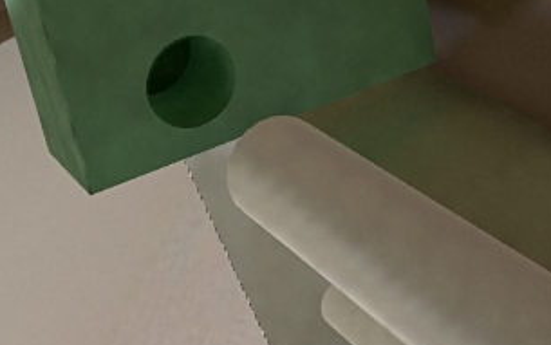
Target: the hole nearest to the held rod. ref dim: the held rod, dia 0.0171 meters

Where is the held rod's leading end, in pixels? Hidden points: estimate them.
(276, 167)

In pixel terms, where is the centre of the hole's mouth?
(191, 82)

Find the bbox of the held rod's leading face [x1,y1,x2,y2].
[226, 115, 324, 219]

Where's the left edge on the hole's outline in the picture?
(146, 89)

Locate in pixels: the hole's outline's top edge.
(190, 35)

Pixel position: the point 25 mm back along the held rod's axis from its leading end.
(355, 223)

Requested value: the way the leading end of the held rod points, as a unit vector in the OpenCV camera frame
[-0.46, -0.29, 0.84]

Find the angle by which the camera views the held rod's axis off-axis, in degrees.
33.1

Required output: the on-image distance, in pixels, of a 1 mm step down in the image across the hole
5.1

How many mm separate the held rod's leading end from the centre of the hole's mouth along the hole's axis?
47.4 mm

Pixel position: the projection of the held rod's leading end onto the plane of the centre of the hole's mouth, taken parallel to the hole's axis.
(164, 85)

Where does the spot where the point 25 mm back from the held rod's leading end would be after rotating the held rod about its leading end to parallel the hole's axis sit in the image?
(353, 224)
